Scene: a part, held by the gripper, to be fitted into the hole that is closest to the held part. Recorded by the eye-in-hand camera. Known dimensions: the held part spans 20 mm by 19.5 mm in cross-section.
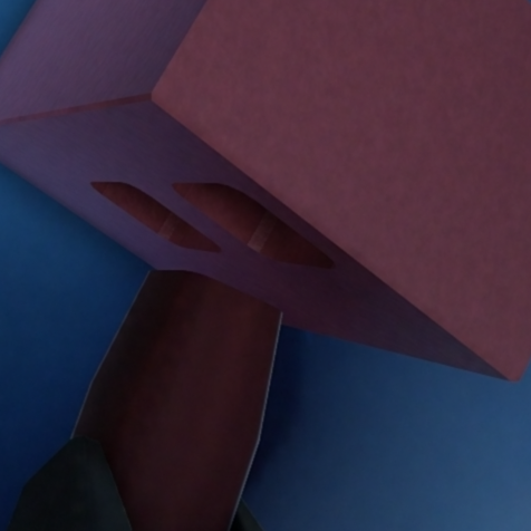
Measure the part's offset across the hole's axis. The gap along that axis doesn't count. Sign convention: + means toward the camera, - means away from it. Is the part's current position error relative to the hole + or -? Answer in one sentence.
The error is +.
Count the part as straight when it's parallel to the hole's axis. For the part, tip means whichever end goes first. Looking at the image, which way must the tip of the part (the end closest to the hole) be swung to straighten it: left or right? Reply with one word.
right
